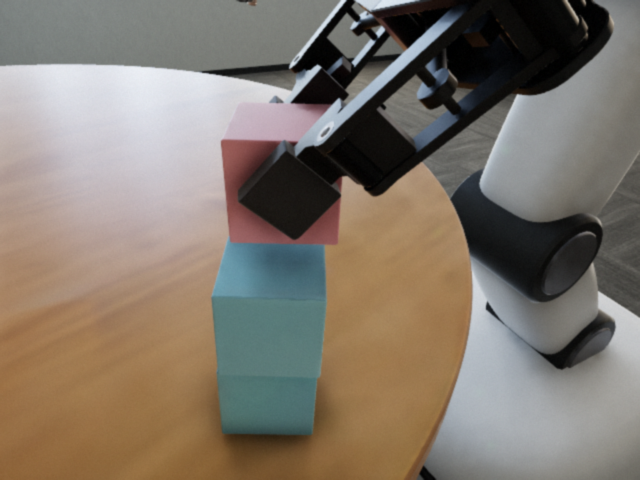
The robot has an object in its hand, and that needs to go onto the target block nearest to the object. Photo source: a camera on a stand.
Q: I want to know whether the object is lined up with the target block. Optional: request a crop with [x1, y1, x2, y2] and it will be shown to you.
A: [140, 70, 460, 390]
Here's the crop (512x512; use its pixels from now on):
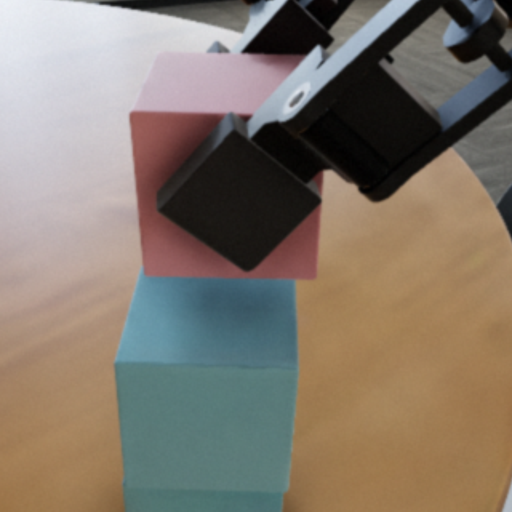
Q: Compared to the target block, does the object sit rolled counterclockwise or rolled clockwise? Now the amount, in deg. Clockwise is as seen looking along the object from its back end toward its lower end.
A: 0°
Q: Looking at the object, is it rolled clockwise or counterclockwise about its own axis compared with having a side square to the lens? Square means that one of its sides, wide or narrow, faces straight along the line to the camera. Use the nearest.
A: Clockwise
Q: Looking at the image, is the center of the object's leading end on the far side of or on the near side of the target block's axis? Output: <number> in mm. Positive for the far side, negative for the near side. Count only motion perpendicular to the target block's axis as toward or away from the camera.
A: 14.2
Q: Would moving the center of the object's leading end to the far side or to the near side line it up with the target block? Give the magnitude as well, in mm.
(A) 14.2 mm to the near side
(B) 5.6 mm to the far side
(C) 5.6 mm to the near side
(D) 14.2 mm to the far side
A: A
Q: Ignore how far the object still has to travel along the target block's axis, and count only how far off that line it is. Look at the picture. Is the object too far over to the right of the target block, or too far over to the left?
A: right
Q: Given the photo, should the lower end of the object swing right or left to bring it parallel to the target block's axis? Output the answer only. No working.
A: Left
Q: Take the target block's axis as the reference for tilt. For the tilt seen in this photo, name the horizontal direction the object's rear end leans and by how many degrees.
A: Left, 2°
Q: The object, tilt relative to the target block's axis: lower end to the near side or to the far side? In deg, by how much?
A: 0°
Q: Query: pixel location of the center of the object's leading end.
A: [235, 235]
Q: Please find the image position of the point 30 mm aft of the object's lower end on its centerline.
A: [233, 80]
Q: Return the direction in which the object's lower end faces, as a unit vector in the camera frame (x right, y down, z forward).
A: [-0.03, 0.83, 0.55]
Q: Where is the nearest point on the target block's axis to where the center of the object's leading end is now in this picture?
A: [213, 276]
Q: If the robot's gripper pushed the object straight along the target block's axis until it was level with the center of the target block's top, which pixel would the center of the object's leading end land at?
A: [234, 268]
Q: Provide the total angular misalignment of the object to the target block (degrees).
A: 2°
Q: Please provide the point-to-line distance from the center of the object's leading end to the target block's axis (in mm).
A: 14.7 mm
